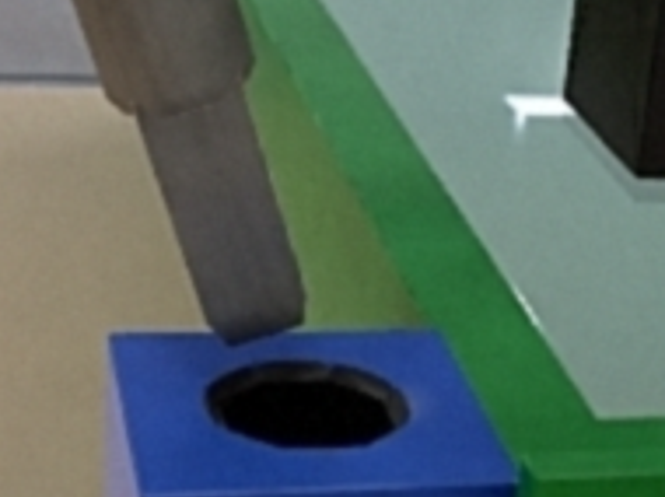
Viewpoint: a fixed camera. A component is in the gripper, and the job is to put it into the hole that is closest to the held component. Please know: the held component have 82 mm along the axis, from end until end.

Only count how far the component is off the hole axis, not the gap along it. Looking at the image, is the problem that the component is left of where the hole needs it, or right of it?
It's left of it.
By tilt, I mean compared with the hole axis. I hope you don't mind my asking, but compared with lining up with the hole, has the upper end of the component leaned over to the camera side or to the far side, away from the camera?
Camera side
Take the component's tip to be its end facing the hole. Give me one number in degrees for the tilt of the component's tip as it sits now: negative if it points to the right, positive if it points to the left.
-18°
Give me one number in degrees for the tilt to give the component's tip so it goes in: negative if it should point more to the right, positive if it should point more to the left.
+18°
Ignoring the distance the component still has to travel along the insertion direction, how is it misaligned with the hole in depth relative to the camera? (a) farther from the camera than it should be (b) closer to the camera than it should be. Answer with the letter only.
a
